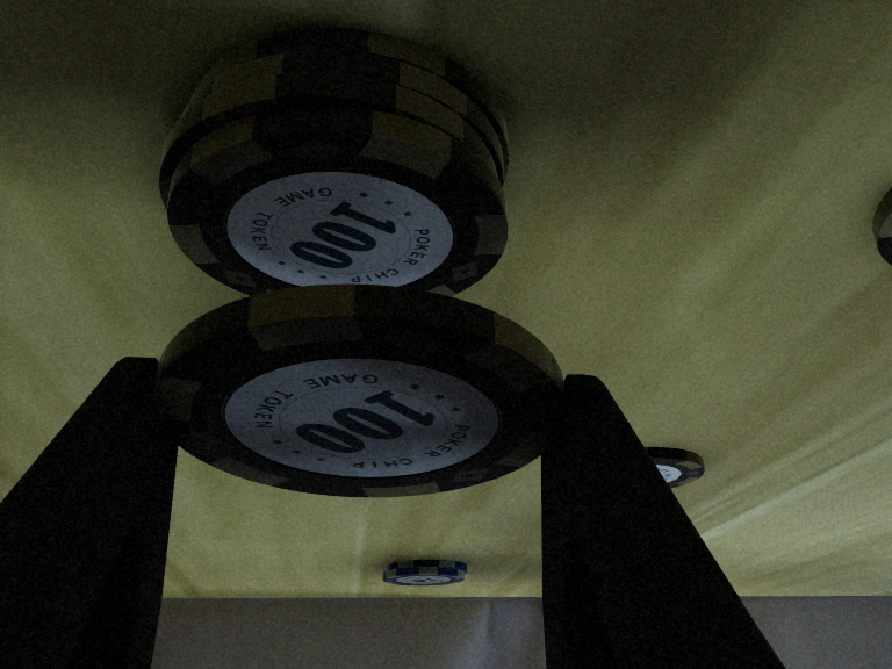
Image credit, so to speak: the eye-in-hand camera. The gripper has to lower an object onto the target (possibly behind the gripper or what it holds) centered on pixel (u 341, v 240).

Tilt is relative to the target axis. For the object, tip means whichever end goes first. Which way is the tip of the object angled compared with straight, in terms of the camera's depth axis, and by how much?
Away from the camera, 7°
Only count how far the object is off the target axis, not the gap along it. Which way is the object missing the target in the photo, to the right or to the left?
It's missing it to the right.
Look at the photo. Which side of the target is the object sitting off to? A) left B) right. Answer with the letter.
B
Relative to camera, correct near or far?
Far
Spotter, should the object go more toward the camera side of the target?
No
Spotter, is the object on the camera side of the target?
Yes
